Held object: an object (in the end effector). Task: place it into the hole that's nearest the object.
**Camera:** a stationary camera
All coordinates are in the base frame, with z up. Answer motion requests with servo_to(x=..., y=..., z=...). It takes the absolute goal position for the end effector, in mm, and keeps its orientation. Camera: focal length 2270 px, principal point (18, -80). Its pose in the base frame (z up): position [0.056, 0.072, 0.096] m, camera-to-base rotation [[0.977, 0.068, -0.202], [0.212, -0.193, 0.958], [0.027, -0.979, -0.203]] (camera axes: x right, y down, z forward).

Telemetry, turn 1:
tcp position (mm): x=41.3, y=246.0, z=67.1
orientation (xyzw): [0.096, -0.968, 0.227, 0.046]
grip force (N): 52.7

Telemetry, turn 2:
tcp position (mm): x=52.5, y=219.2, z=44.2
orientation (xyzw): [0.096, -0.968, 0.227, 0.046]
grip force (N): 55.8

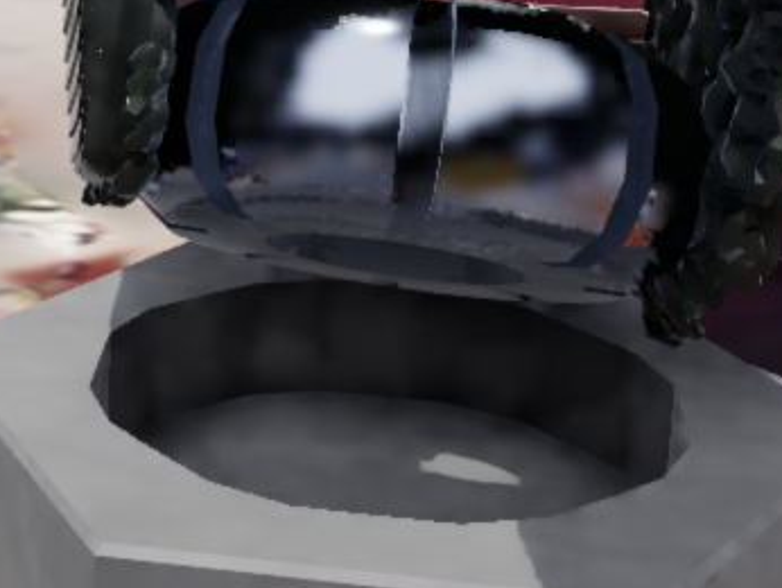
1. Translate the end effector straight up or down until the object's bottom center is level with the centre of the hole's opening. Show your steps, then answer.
Now at x=52.5, y=219.2, z=44.2
Move by x=0.0, y=0.0, z=-9.3
x: 52.5 + 0.0 = 52.5
y: 219.2 + 0.0 = 219.2
z: 44.2 - 9.3 = 34.9
So: servo_to(x=52.5, y=219.2, z=34.9)
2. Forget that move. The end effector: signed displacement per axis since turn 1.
x=11.2, y=-26.8, z=-22.9
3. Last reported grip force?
55.8 N
